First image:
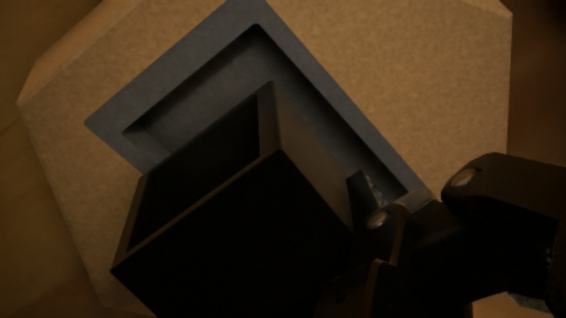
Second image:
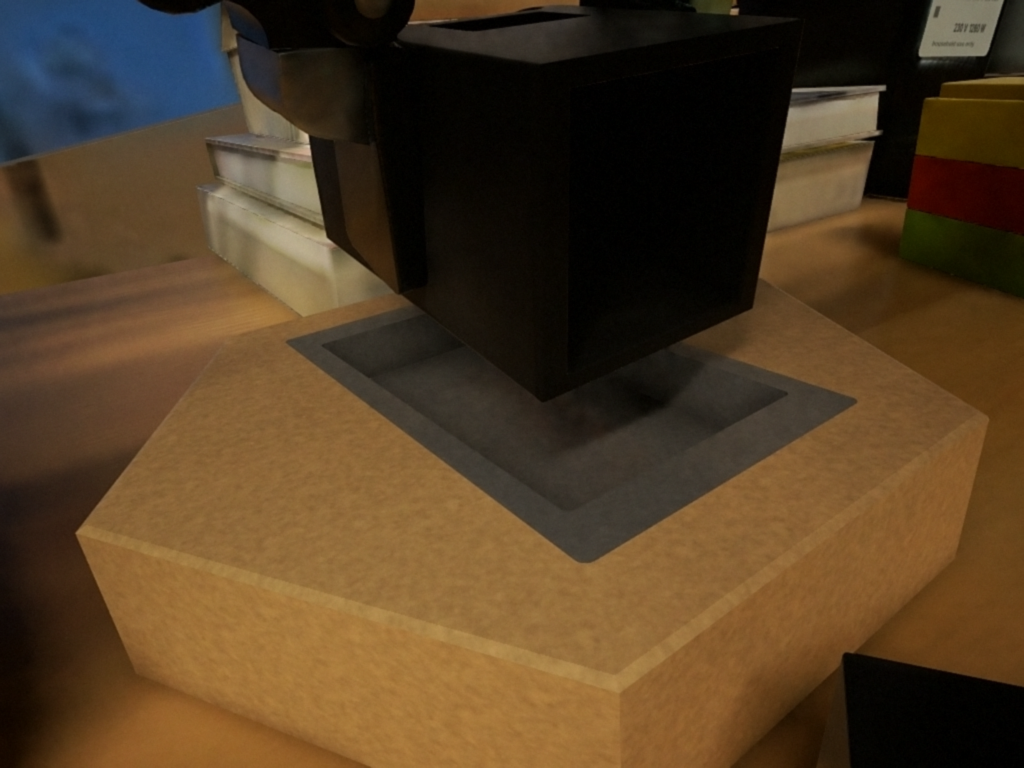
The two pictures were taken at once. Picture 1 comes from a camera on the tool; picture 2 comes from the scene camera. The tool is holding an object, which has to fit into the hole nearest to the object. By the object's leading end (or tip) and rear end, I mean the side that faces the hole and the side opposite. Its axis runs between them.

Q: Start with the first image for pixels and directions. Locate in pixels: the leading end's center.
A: (295, 235)
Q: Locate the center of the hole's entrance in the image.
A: (285, 176)
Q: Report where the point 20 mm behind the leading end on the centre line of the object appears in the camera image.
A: (301, 276)
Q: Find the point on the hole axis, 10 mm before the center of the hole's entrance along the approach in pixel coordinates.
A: (289, 197)
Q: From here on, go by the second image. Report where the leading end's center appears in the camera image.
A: (510, 268)
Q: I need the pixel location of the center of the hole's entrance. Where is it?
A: (520, 365)
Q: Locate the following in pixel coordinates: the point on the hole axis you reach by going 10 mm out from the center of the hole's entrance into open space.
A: (516, 316)
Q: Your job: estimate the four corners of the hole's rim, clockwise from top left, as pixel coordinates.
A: (319, 344), (497, 292), (792, 393), (566, 513)
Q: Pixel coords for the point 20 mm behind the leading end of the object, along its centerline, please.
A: (504, 165)
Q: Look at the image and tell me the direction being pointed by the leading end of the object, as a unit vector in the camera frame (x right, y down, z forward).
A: [0.05, 0.83, 0.55]
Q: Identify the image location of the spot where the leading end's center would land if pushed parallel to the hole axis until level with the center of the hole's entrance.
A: (517, 349)
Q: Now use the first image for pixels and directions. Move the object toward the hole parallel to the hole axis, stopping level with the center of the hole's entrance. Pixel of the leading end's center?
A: (288, 198)
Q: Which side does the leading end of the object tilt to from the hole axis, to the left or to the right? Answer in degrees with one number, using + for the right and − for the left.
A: +1
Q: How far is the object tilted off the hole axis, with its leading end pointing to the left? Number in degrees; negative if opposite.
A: -1
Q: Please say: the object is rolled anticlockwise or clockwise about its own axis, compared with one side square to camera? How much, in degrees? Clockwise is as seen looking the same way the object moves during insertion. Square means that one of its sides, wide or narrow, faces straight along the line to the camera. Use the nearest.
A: Anticlockwise, 28 deg
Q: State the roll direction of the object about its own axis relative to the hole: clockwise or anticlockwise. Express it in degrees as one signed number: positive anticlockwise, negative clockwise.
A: -3
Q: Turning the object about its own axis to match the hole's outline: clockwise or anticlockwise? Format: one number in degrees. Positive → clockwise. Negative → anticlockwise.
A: -3
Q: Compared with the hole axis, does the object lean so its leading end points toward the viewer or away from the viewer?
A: Away
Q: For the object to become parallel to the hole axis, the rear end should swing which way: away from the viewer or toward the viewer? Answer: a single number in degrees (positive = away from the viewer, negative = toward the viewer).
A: +9
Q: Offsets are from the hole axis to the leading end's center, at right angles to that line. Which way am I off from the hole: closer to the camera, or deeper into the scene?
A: Deeper into the scene.
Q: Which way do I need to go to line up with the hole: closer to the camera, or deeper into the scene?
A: Closer to the camera.
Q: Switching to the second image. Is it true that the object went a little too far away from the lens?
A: Yes
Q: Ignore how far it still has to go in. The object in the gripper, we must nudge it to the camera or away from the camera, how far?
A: To the camera, 8.2 mm.
